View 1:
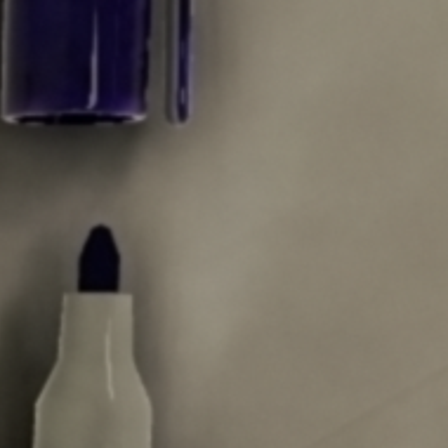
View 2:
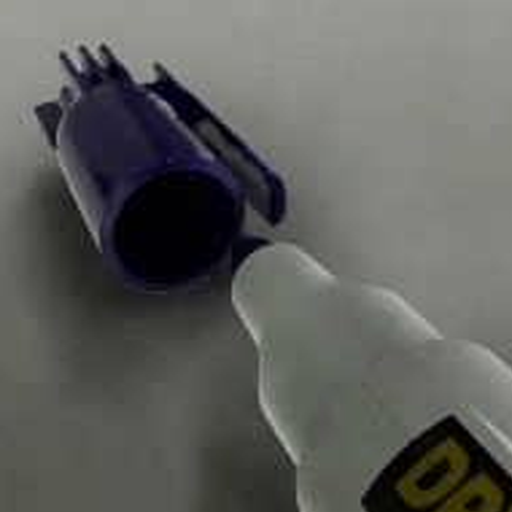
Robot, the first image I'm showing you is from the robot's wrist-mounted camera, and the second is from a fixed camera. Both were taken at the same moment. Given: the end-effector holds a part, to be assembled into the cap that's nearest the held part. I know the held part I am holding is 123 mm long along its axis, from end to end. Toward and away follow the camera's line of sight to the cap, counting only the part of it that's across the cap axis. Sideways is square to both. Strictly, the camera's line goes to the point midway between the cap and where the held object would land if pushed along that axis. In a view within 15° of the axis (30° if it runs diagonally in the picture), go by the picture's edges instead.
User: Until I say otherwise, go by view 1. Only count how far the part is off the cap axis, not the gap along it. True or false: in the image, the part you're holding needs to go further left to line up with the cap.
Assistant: True
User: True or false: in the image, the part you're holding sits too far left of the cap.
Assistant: False
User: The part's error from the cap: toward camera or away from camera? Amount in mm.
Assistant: Toward camera, 3.2 mm.
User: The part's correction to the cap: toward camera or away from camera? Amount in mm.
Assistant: Away from camera, 3.2 mm.
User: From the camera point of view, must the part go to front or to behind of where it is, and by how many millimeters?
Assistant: To behind, 3.2 mm
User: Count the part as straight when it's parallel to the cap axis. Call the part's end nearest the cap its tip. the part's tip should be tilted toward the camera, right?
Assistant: yes
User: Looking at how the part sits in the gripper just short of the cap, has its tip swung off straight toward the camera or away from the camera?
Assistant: Its tip has swung 3.8° away from the camera.
